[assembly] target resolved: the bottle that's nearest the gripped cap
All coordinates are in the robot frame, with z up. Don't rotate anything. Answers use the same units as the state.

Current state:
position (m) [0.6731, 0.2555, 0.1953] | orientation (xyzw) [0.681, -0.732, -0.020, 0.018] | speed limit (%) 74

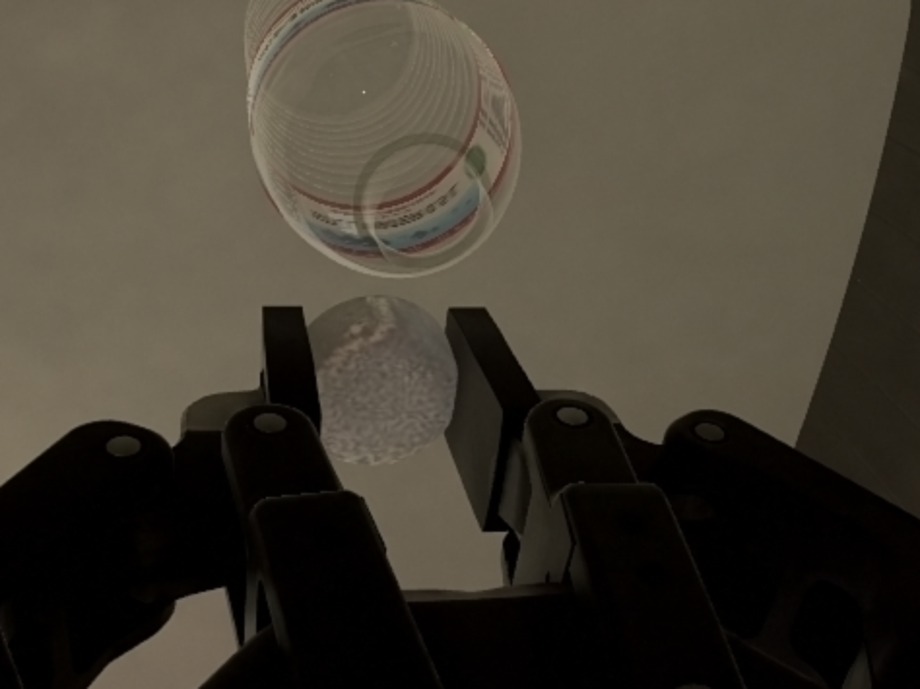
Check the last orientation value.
[0.681, -0.732, -0.020, 0.018]
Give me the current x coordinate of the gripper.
0.6731 m
